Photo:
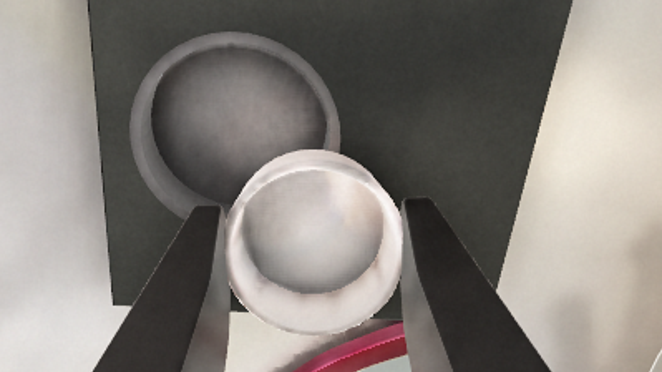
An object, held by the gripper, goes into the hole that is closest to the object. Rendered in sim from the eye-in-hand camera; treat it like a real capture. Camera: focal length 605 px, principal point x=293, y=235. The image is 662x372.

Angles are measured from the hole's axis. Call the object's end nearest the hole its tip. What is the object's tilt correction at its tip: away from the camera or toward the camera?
The tip needs 10° toward the camera.
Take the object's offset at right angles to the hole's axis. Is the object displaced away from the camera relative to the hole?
Yes
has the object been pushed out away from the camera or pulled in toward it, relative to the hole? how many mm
pushed out away from the camera, 12 mm
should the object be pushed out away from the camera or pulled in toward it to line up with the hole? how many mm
pulled in toward the camera, 12 mm
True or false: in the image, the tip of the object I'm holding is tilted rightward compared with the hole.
True
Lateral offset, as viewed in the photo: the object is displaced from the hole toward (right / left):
Right
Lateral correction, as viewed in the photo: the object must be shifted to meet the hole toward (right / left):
Left
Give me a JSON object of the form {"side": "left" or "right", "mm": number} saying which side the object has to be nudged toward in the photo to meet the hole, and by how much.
{"side": "left", "mm": 14}
